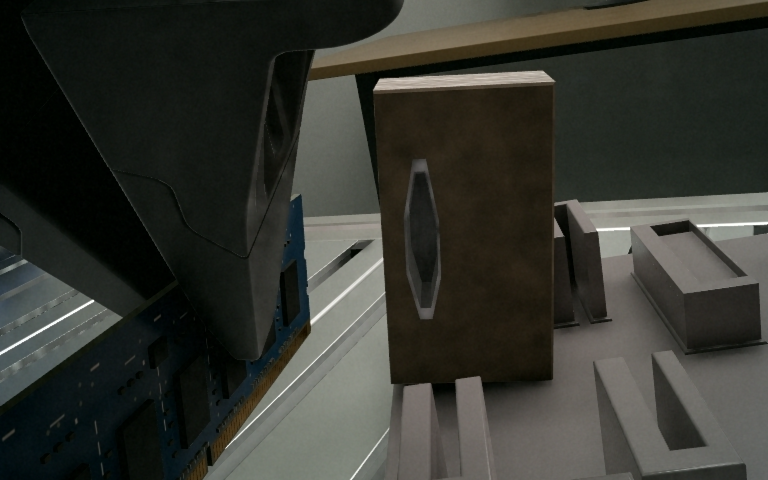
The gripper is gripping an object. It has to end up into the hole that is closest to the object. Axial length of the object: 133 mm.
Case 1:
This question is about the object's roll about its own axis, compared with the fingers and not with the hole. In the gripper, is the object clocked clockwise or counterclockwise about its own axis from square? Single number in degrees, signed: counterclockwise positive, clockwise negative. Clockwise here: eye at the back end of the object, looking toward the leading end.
-1
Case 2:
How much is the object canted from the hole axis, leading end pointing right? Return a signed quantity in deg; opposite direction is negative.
8
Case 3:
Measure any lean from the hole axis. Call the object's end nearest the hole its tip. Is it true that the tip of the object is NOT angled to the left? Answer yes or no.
yes
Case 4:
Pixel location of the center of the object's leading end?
(303, 264)
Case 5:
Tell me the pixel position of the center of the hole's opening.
(422, 241)
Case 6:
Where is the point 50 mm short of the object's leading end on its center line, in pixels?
(209, 361)
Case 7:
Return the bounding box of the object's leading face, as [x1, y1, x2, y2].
[295, 193, 311, 331]
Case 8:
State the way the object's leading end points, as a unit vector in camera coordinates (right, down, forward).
[0.19, -0.26, 0.95]
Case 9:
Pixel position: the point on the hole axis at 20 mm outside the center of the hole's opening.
(420, 270)
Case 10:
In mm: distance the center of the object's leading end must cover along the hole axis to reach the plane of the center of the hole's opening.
23 mm
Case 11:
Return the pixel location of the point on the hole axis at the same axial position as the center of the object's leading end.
(420, 275)
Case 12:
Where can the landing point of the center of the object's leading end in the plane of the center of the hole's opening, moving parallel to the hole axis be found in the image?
(318, 231)
